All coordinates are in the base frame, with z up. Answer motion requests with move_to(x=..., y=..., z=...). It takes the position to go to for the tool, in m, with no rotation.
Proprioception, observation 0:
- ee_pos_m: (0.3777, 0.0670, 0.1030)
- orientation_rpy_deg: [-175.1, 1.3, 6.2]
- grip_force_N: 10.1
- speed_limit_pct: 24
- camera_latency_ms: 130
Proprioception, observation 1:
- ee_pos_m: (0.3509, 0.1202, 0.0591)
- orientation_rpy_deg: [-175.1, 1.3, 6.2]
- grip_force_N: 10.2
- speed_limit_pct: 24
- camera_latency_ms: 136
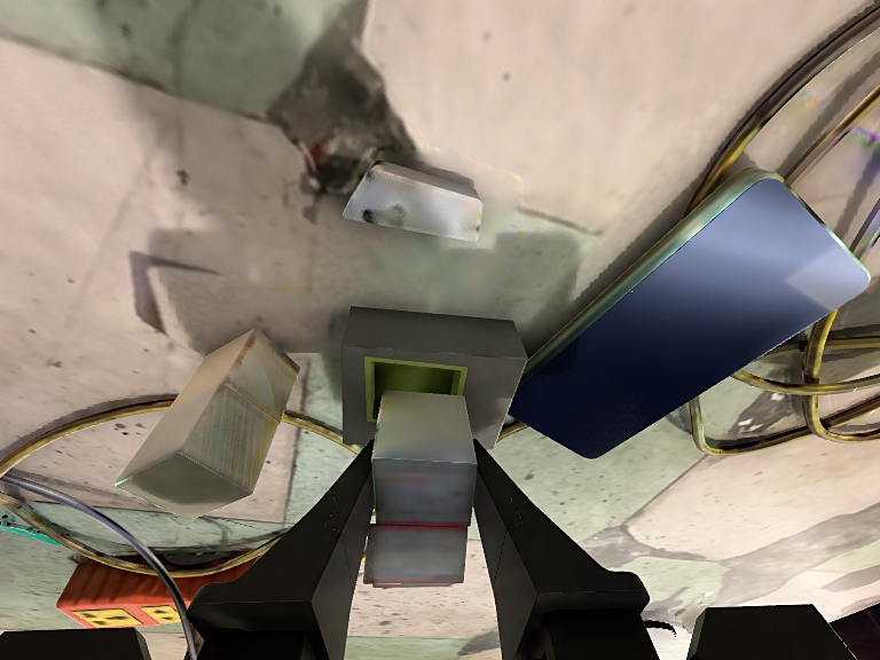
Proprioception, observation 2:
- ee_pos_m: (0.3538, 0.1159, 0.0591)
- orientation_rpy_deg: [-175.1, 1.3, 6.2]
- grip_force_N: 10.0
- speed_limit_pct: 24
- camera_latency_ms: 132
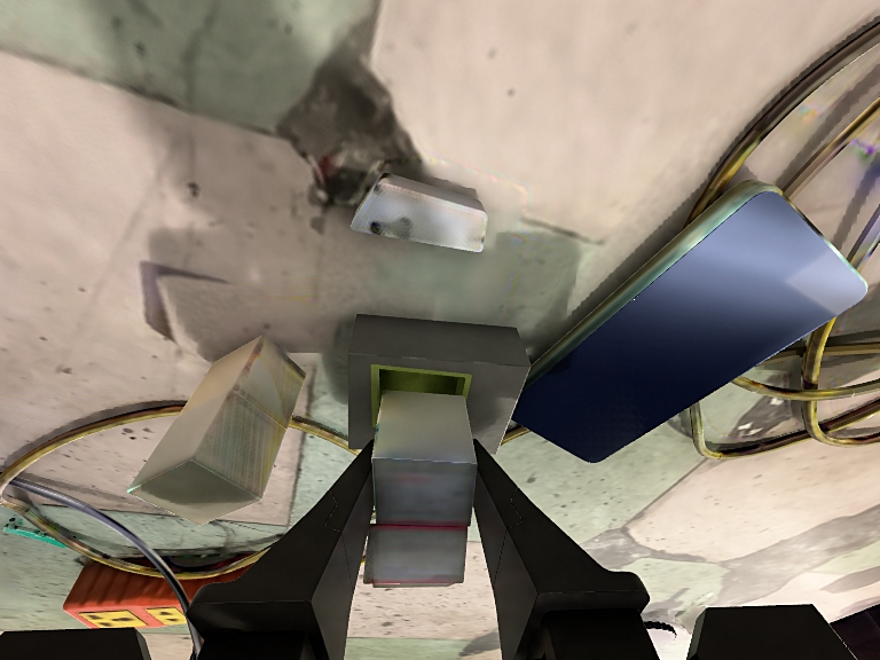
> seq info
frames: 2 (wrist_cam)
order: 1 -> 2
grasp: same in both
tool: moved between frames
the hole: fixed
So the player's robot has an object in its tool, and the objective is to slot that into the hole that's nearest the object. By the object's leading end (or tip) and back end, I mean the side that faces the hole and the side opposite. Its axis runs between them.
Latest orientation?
[-175.1, 1.3, 6.2]
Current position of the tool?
(0.3538, 0.1159, 0.0591)
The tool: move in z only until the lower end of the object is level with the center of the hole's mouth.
move_to(x=0.3538, y=0.1159, z=0.0477)
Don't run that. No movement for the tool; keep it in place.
move_to(x=0.3538, y=0.1159, z=0.0591)
